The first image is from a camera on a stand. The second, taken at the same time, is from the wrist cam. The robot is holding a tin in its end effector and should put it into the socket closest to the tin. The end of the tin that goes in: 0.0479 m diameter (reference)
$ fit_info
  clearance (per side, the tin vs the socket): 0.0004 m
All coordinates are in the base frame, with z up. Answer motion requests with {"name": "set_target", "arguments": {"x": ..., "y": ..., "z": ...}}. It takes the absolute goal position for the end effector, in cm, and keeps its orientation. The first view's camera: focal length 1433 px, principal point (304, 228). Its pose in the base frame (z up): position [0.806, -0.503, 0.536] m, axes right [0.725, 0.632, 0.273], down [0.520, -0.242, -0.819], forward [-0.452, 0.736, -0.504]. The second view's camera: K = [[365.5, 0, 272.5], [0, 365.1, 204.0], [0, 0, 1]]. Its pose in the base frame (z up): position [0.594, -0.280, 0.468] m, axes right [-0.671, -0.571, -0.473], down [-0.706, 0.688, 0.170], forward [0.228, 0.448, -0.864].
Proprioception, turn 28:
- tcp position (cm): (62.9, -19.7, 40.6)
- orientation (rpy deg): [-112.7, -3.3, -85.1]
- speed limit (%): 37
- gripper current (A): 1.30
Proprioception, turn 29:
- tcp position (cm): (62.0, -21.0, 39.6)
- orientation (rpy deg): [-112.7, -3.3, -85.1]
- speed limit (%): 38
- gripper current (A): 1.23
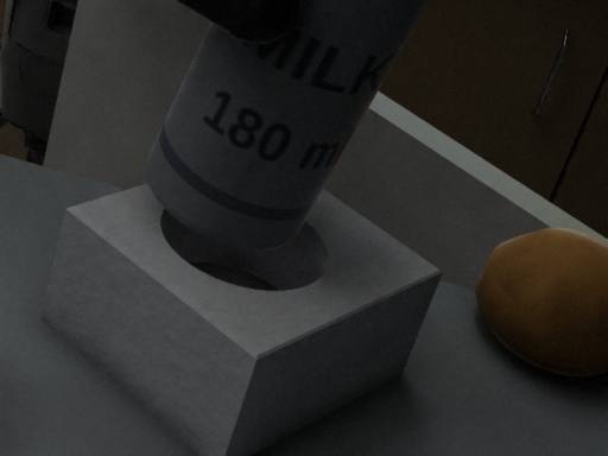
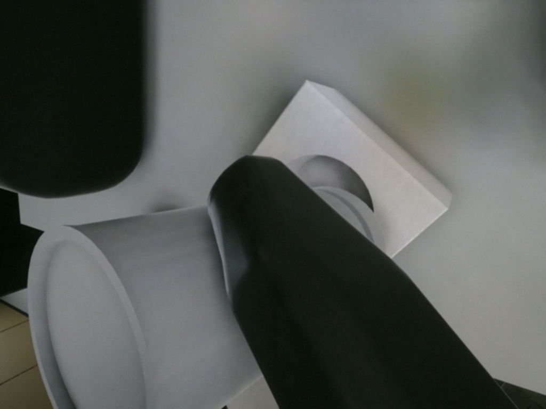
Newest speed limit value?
38%

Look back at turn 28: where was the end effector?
(62.9, -19.7, 40.6)

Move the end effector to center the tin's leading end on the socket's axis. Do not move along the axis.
{"name": "set_target", "arguments": {"x": 63.4, "y": -21.3, "z": 39.6}}

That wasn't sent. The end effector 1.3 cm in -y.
{"name": "set_target", "arguments": {"x": 62.0, "y": -22.3, "z": 39.6}}
